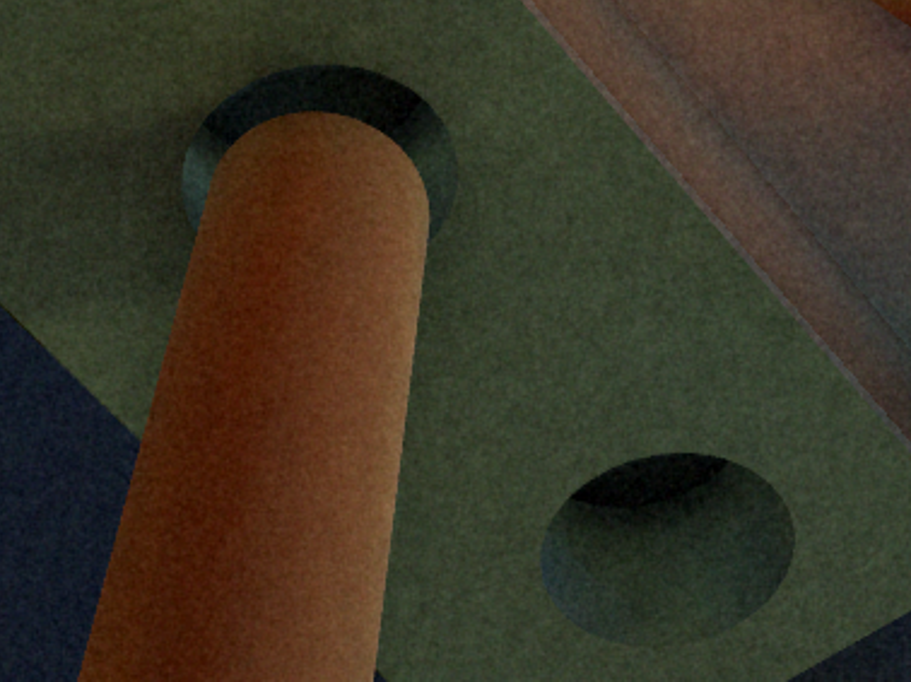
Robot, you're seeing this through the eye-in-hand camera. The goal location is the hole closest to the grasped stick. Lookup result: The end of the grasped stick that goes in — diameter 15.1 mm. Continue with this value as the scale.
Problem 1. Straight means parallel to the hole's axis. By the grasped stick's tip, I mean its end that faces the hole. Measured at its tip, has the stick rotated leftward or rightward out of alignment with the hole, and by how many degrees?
Rightward, 8.3°
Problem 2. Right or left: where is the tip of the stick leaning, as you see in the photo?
right
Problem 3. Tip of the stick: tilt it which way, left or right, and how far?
8.3° to the left
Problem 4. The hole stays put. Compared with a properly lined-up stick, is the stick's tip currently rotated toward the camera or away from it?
The tip is rotated 7.2° away from the camera.
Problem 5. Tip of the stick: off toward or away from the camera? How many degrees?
Away, 7.2°
